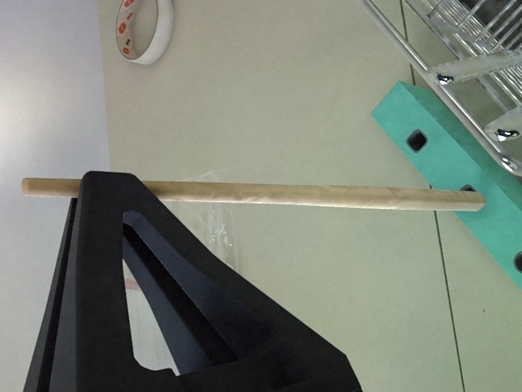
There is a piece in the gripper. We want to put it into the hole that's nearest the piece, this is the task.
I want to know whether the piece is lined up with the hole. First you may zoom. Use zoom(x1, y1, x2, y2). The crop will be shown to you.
zoom(422, 170, 522, 270)
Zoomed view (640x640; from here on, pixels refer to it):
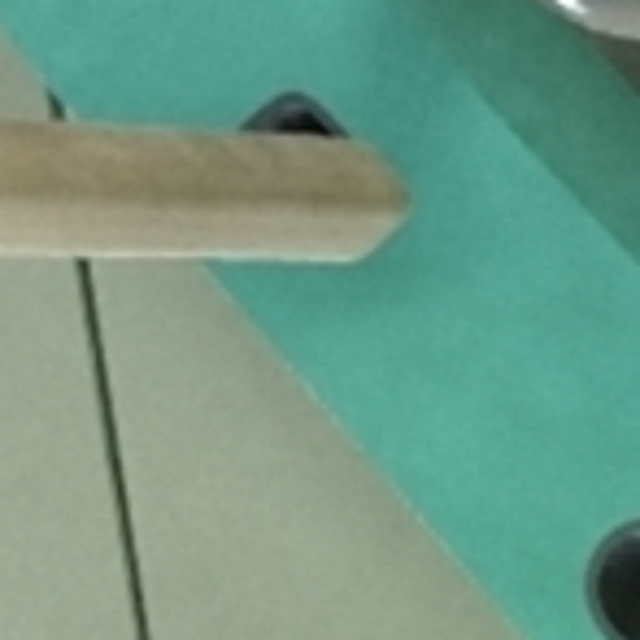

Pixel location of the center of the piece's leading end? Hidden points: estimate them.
(356, 199)

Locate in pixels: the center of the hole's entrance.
(289, 173)

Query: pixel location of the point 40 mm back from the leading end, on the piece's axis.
(117, 191)

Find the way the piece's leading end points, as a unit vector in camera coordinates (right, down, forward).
[0.73, 0.02, 0.68]

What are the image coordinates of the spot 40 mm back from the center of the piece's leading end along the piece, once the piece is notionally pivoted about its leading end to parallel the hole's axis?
(137, 190)

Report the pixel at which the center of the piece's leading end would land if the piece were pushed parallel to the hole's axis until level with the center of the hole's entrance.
(384, 201)

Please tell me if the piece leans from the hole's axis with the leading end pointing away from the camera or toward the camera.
toward

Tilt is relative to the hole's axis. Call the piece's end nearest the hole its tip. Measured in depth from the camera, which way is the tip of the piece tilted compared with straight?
Toward the camera

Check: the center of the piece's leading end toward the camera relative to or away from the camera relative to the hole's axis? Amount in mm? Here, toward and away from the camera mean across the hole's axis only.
toward, 8 mm

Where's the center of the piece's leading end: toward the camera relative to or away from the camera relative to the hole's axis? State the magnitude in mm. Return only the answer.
toward, 8 mm

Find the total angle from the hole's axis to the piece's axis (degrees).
2 degrees
